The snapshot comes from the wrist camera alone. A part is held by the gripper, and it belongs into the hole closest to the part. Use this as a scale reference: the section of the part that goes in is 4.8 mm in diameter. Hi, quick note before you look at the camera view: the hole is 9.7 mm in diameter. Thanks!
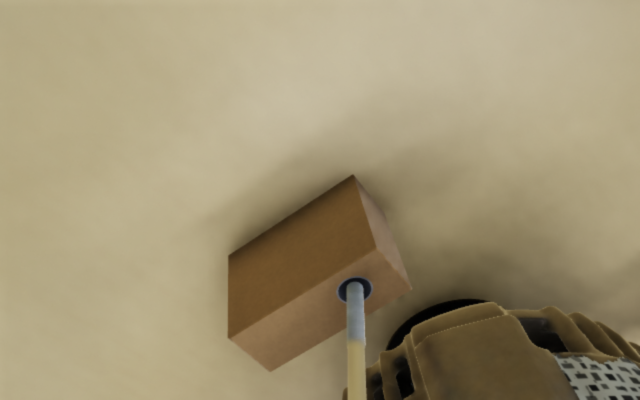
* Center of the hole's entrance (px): (354,290)
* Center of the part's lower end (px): (354,286)
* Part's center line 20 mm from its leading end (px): (355,334)
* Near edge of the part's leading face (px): (353,280)
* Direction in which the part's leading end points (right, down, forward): [0.04, -0.49, 0.87]
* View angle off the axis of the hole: 43°

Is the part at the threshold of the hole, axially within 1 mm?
Yes
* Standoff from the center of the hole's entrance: 0.001 m
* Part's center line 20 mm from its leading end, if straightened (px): (367,338)
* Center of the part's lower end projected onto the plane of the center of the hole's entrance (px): (354,285)
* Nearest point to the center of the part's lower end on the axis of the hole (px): (355,292)

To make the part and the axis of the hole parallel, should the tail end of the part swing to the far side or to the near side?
Far side

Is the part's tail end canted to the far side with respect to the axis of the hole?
No

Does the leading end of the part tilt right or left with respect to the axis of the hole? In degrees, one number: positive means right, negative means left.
+8

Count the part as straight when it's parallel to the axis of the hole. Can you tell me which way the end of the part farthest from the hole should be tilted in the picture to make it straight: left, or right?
Right

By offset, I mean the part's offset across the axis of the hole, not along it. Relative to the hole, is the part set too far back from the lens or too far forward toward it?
Too far forward toward the lens, 2 mm.

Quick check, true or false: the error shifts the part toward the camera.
True
